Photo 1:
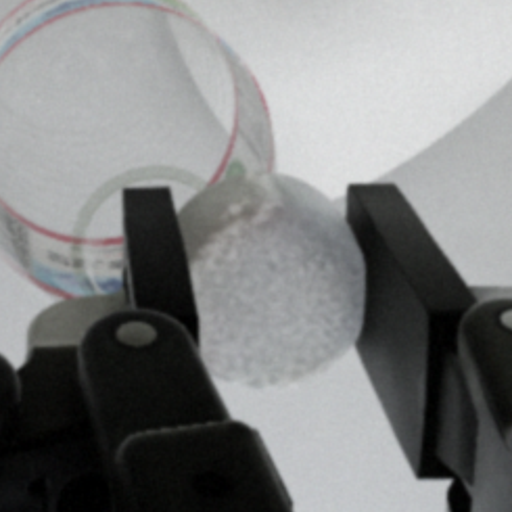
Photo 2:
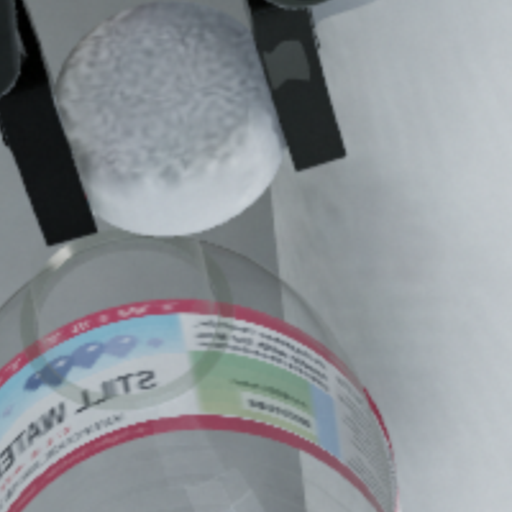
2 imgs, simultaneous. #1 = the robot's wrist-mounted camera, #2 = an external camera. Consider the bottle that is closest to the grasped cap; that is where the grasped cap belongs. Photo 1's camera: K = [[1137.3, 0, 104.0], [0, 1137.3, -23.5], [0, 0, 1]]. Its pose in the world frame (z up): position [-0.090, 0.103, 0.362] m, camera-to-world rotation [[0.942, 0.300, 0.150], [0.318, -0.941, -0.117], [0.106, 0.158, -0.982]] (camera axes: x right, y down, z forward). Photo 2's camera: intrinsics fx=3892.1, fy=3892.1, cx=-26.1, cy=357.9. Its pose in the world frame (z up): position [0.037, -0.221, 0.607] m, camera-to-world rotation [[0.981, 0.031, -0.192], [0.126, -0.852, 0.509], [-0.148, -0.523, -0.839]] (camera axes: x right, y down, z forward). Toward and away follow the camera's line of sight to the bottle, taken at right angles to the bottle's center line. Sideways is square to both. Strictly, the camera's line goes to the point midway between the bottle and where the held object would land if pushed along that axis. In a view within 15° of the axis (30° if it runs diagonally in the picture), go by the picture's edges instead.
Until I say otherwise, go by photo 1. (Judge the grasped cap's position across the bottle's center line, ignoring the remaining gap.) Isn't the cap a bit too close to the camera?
Yes

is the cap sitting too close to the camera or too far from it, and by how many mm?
too close to the camera, 2.2 mm

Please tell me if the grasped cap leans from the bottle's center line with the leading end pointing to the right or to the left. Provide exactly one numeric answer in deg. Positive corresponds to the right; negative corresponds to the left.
5

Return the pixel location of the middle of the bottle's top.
(164,273)

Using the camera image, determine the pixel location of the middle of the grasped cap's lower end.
(256,263)

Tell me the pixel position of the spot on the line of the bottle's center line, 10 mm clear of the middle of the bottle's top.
(175,301)

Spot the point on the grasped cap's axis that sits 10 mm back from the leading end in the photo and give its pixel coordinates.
(268,297)

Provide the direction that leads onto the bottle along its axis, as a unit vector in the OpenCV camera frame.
[-0.11, -0.16, 0.98]

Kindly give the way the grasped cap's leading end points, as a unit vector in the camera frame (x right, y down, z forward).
[-0.04, -0.21, 0.98]

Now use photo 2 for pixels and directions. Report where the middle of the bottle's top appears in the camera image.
(116,272)

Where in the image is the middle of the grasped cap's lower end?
(175,139)

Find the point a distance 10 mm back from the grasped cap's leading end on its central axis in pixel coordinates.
(162,97)

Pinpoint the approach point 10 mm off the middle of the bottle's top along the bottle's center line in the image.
(107,228)

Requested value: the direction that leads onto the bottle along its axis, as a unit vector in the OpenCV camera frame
[0.15, 0.52, 0.84]

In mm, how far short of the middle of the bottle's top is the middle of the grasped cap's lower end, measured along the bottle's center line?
14.6 mm

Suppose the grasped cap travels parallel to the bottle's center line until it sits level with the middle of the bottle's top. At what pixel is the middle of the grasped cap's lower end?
(187,204)

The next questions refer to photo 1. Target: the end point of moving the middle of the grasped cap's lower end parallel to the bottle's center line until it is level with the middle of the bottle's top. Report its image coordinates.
(234,225)
